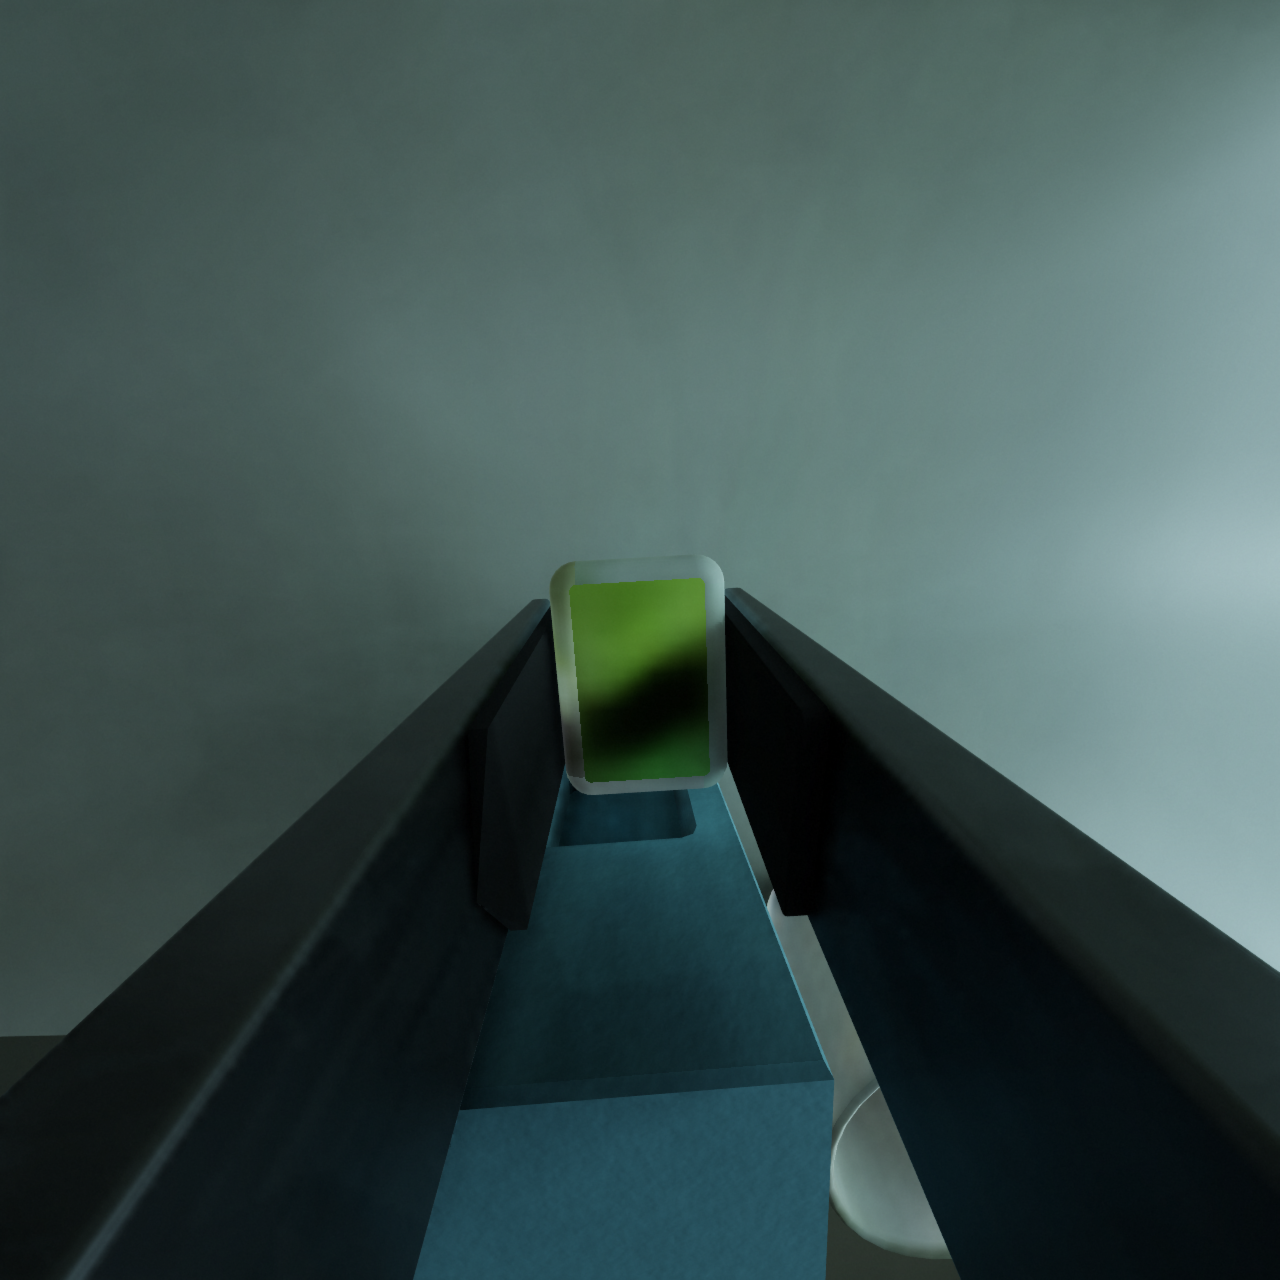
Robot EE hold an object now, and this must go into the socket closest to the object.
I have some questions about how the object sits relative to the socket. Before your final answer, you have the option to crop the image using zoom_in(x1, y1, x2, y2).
zoom_in(280, 390, 800, 910)
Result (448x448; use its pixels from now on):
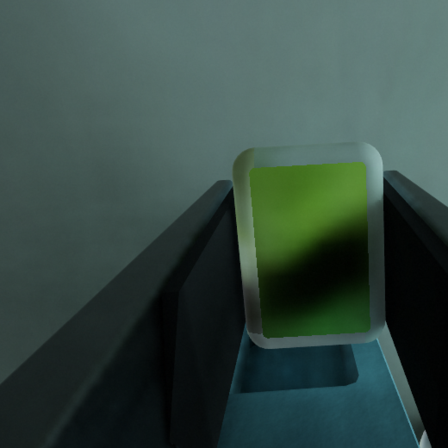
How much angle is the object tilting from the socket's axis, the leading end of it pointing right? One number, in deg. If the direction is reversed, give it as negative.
0
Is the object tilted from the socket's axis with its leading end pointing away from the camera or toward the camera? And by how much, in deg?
toward, 1°
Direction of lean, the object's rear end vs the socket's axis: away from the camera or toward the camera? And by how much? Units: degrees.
away, 1°
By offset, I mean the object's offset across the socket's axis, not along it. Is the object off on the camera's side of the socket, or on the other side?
the camera's side
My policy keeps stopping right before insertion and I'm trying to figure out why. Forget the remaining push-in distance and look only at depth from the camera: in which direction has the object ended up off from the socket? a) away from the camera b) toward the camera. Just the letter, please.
b
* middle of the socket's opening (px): (287,321)
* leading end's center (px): (313,296)
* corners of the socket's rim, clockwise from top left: (245,284), (334,278), (361,384), (204,395)
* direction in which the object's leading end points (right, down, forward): [0.06, 0.98, 0.18]
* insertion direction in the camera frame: [0.06, 0.98, 0.21]
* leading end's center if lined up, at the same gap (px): (285,291)
